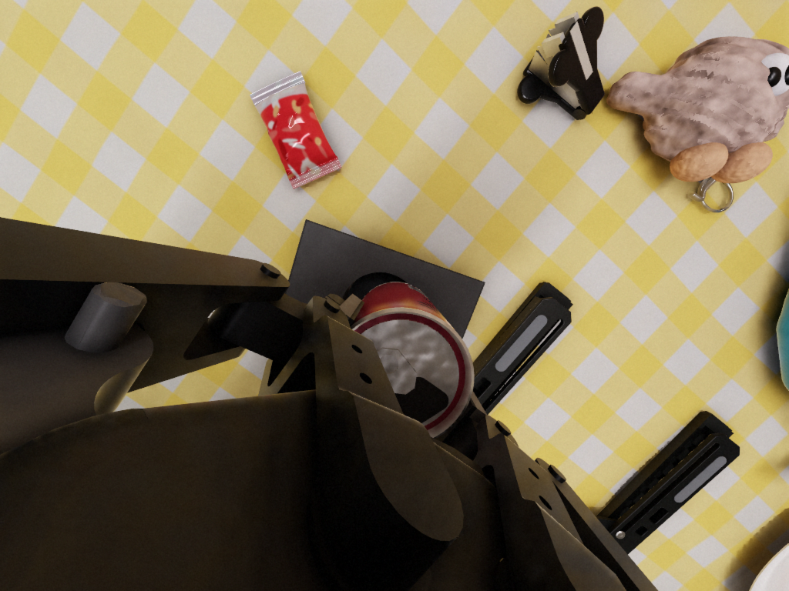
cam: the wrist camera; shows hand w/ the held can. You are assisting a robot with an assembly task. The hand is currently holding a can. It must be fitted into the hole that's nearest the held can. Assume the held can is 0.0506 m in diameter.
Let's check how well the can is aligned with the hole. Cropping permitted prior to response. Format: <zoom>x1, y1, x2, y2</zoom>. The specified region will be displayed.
<zoom>320, 220, 490, 390</zoom>
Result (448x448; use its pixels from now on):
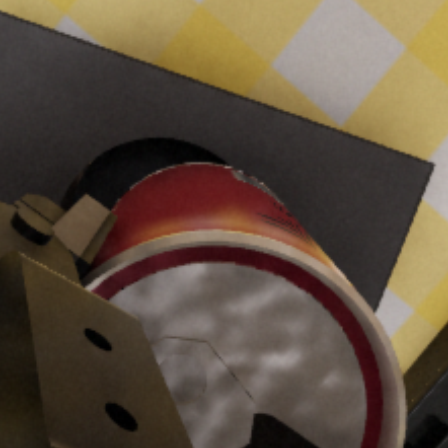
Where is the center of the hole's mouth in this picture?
[158, 241]
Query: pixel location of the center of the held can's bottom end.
[198, 263]
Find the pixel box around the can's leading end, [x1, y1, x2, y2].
[97, 163, 299, 360]
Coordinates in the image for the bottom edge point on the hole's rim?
[159, 340]
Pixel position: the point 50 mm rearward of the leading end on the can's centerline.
[204, 331]
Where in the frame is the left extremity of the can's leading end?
[97, 264]
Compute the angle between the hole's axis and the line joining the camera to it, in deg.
13 degrees
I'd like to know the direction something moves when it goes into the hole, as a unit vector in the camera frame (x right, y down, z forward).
[-0.02, -0.16, 0.99]
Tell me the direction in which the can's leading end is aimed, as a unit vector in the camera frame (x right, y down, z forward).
[-0.02, -0.15, 0.99]
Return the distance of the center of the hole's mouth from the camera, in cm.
17.7 cm
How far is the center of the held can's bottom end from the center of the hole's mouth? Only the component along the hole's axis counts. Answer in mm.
Hard to tell from nearly end-on: probably 0 to 4 mm. A look from the side would help.
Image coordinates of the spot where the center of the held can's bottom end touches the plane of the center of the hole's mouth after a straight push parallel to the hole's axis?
[198, 262]
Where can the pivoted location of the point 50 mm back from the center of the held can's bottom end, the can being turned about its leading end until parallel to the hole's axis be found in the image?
[204, 335]
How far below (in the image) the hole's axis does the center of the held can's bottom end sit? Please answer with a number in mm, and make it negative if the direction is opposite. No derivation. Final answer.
+5.3
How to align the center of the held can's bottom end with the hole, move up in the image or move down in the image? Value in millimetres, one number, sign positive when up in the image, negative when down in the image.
+5.3
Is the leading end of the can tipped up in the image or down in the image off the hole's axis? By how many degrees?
down, 1 degree
